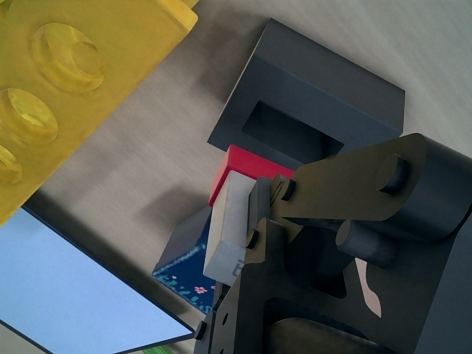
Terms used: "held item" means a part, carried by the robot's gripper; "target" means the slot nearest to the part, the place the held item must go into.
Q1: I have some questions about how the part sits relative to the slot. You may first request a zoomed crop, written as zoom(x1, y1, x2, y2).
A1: zoom(180, 40, 410, 270)
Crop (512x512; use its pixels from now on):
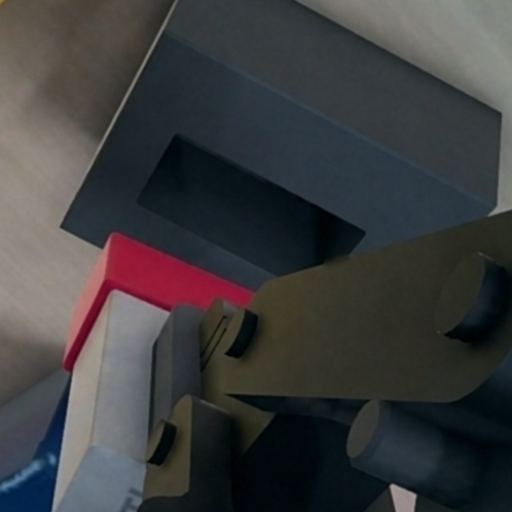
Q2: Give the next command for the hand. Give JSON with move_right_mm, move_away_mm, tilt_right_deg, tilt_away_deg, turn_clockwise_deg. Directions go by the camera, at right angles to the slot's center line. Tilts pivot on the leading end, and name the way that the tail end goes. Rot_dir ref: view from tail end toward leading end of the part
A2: {"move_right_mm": 4.6, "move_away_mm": -3.2, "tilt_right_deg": -8, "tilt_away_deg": 21, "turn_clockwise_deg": 2}
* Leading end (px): (190, 315)
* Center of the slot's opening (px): (248, 217)
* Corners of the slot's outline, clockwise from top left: (176, 131), (367, 232), (315, 296), (134, 202)
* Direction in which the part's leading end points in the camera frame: [0.04, -0.41, 0.91]
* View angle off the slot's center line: 39°
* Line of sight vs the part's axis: 25°
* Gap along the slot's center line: 0.0264 m
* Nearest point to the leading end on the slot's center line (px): (220, 310)
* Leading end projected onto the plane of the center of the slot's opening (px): (221, 222)
